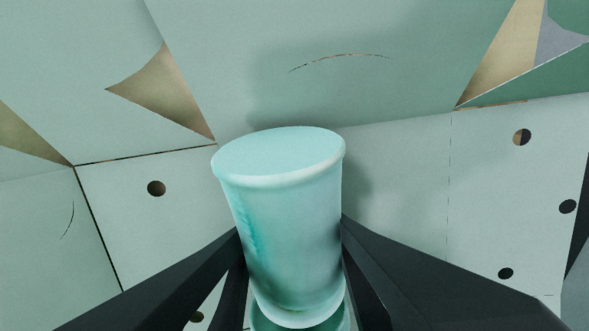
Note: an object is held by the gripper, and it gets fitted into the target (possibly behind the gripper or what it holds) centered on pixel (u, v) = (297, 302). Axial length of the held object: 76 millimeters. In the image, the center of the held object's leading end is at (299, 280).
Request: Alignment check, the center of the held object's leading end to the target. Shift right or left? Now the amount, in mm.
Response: 2.9 mm left
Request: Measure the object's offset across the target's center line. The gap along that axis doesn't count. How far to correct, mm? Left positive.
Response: 2.9 mm
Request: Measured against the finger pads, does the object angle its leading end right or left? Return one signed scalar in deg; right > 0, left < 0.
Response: 0
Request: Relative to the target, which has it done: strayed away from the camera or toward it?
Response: away
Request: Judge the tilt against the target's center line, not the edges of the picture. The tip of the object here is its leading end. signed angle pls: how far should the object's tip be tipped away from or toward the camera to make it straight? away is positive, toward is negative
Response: -11°
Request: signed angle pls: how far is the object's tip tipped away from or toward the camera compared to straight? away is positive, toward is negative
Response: +11°
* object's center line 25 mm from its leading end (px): (293, 245)
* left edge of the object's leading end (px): (255, 289)
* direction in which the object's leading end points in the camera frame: [0.12, 0.89, 0.43]
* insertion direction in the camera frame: [0.13, 0.96, 0.26]
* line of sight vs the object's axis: 38°
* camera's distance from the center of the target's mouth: 14.0 cm
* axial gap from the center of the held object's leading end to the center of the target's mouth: 10.3 mm
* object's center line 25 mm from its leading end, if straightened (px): (293, 239)
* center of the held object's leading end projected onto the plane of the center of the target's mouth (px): (302, 296)
